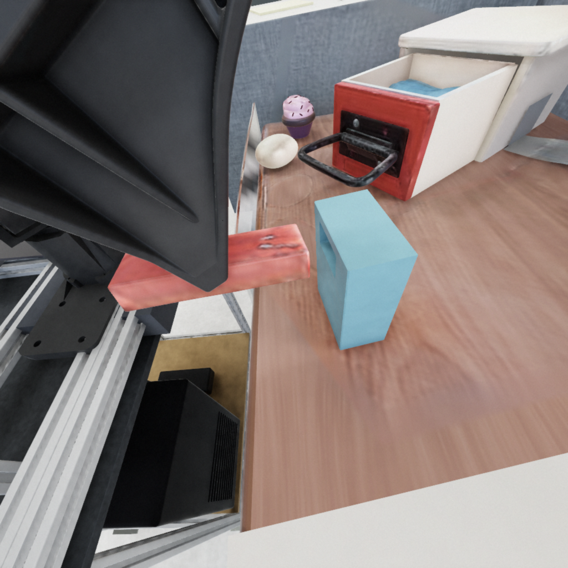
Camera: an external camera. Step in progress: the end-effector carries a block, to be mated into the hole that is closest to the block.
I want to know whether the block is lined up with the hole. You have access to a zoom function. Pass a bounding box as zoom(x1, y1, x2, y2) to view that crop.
zoom(100, 90, 420, 410)
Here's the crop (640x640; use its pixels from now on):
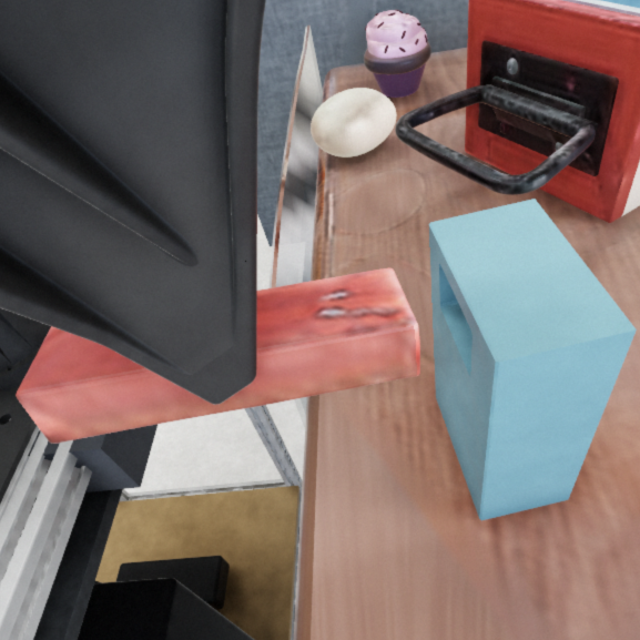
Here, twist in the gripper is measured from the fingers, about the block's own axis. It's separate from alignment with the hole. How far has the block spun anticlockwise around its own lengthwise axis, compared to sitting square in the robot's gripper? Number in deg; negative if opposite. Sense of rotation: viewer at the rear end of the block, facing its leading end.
2
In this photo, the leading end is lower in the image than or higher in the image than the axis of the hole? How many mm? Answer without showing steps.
2.6 mm higher
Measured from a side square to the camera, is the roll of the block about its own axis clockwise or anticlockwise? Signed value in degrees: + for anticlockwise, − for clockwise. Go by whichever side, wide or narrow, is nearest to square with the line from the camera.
-35
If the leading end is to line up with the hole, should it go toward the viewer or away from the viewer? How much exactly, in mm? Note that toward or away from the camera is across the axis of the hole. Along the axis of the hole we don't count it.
10.2 mm away
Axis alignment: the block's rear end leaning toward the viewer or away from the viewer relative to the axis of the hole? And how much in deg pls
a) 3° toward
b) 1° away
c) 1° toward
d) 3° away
a
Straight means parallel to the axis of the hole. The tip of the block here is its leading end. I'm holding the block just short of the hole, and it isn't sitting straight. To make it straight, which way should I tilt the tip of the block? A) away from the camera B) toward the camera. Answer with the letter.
B
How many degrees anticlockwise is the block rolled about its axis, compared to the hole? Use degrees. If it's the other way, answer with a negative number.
9
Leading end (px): (407, 319)
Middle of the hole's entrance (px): (454, 318)
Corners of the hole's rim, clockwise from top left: (439, 261), (472, 333), (470, 378), (440, 307)
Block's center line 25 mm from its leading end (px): (307, 336)
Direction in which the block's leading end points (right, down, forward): [0.98, -0.18, 0.07]
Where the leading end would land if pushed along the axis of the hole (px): (461, 306)
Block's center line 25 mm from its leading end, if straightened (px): (309, 341)
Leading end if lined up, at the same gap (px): (405, 330)
